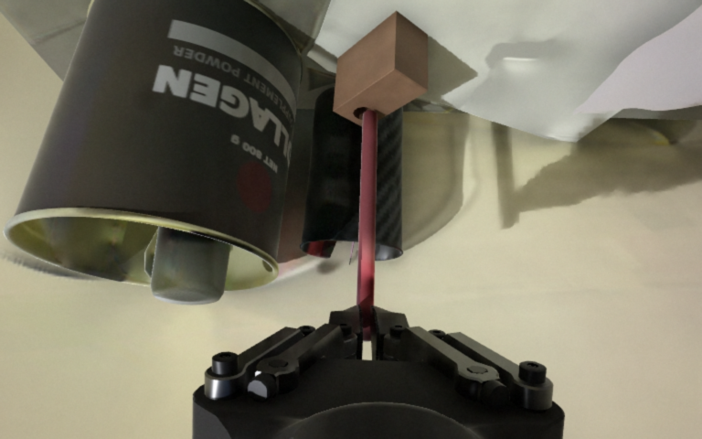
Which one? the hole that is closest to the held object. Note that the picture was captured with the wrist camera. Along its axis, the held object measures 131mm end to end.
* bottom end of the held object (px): [370, 113]
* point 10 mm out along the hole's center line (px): [363, 127]
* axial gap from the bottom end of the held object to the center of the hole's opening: 1 mm
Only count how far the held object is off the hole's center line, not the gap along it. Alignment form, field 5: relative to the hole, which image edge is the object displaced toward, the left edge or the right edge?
Right edge
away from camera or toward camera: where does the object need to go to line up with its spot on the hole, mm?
away from camera, 2 mm
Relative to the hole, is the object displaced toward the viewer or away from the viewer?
Toward the viewer
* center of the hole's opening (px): [364, 113]
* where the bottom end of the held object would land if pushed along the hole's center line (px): [370, 111]
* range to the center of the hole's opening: 28.4 cm
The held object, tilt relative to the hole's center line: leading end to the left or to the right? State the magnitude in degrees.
1° left
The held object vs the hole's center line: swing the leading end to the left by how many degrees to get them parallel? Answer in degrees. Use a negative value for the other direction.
-1
